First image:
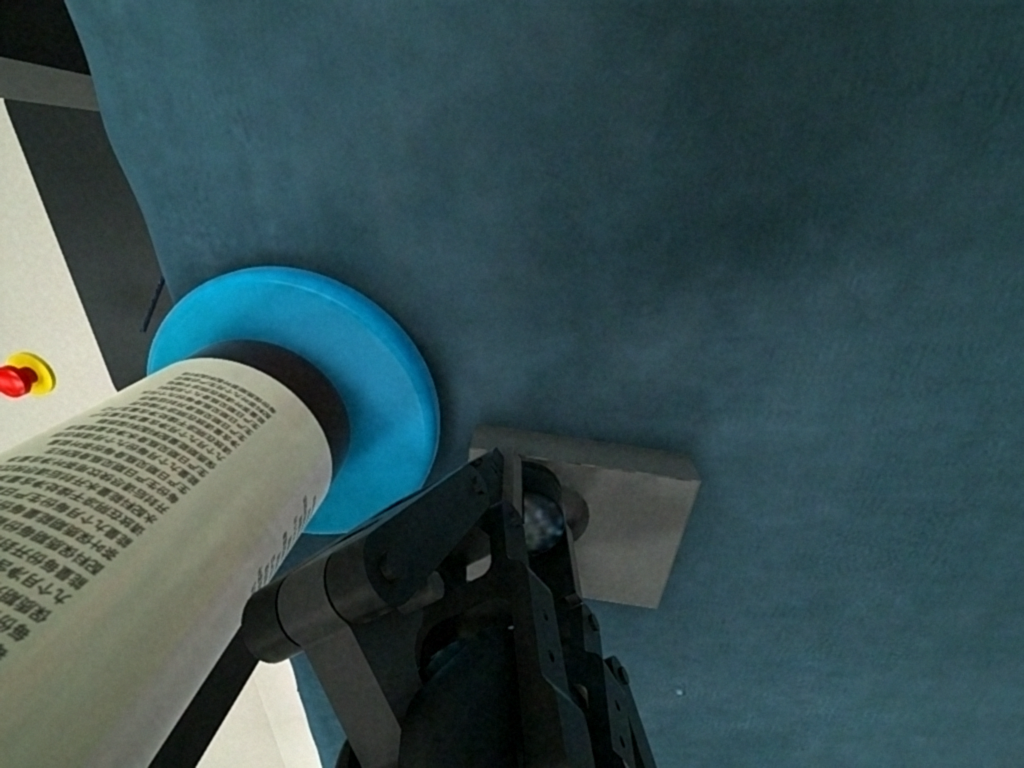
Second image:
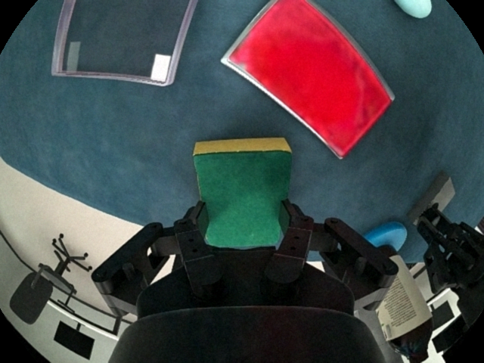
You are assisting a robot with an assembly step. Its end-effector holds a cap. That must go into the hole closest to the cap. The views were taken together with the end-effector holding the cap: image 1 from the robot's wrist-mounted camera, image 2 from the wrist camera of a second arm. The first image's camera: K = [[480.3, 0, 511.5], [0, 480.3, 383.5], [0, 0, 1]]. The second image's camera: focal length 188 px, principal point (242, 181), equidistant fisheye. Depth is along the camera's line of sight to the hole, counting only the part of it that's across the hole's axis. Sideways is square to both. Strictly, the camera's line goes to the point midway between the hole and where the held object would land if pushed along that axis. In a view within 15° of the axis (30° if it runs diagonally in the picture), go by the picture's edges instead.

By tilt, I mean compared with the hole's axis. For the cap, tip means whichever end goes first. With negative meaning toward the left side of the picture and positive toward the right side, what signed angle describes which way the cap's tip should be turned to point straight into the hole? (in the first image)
+2°
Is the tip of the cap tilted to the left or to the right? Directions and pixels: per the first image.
The tip is tilted to the left.
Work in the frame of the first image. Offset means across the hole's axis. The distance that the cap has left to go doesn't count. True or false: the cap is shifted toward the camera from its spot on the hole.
True
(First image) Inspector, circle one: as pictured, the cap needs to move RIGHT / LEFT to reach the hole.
Right
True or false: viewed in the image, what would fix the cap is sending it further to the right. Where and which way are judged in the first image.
True
